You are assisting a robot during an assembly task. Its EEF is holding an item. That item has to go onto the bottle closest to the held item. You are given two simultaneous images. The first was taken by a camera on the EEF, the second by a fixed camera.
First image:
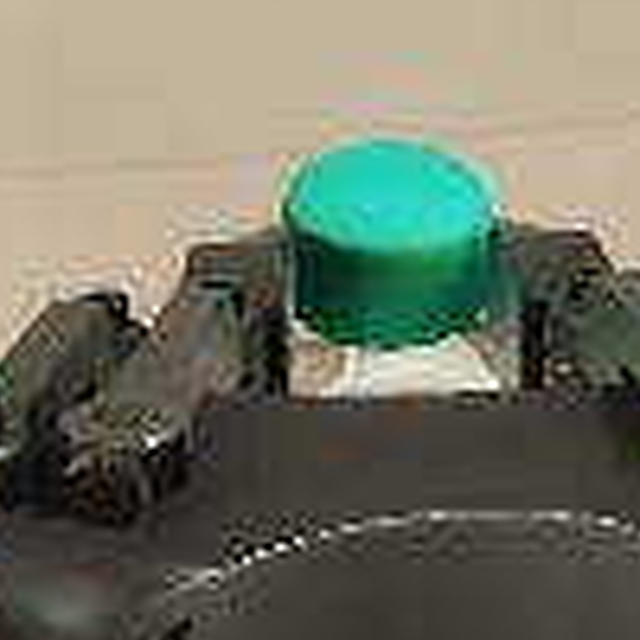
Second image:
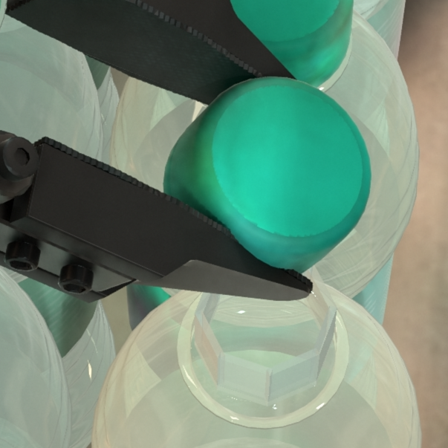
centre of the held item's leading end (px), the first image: [385, 287]
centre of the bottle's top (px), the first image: [412, 381]
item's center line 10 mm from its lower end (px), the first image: [386, 234]
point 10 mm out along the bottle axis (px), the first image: [410, 352]
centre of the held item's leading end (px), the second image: [250, 196]
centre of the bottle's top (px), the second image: [265, 310]
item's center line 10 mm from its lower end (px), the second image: [271, 176]
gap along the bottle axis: 37.0 mm
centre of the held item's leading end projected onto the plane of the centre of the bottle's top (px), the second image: [245, 291]
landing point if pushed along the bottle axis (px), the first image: [394, 403]
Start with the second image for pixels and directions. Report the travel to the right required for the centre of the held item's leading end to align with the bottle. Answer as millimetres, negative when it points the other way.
3.8
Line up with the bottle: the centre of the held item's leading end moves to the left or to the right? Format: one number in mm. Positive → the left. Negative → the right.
-3.8
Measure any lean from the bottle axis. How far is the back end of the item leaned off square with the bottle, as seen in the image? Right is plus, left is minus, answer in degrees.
19°
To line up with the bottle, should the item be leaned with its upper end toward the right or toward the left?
Its upper end should be leaned toward the left.
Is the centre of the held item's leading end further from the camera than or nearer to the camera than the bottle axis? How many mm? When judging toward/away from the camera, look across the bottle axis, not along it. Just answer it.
further, 3.5 mm
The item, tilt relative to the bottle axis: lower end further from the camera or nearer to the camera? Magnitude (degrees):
further, 6 deg
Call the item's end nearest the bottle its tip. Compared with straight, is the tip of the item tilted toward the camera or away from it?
The tip is tilted 6° away from the camera.
